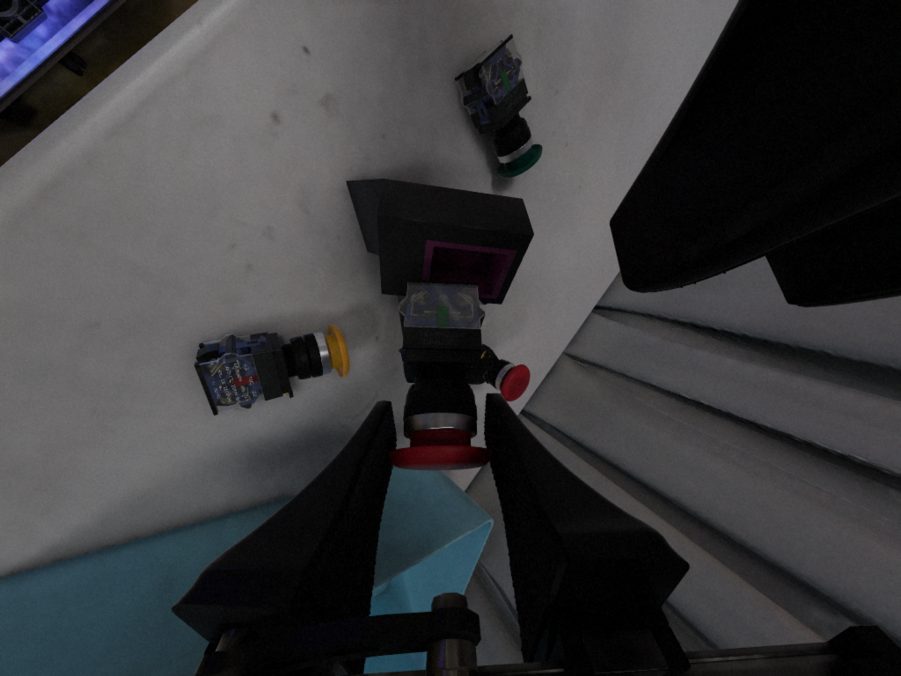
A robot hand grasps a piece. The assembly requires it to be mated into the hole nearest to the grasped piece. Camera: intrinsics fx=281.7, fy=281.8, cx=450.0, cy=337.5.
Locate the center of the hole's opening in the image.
(465, 273)
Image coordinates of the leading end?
(441, 299)
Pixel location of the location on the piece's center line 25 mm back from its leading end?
(440, 344)
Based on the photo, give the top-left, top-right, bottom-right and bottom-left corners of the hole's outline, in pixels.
(433, 246), (508, 254), (491, 295), (427, 289)
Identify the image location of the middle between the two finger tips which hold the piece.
(437, 421)
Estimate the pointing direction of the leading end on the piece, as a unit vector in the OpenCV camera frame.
[-0.01, -0.88, 0.47]
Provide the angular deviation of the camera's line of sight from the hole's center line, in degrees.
43
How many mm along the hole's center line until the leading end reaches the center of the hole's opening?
21.2 mm
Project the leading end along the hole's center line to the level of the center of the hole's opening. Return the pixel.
(440, 270)
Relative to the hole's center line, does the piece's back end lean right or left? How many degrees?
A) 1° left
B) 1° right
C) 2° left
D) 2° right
C
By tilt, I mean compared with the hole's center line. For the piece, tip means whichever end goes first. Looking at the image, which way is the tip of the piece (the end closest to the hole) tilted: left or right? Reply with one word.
right
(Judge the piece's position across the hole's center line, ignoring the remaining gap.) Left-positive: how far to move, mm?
-13.3 mm
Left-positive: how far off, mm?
13.3 mm
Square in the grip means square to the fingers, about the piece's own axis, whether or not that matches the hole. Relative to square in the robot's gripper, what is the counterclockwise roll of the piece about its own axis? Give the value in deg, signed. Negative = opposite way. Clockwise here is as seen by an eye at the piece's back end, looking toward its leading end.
-6
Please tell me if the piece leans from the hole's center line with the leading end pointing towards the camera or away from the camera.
Towards
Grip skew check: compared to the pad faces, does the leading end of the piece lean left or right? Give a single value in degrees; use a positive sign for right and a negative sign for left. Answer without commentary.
3
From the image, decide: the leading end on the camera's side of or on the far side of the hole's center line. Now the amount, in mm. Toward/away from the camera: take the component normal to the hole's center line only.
3.0 mm to the camera's side
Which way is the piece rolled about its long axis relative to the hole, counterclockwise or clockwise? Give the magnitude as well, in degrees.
5° counterclockwise
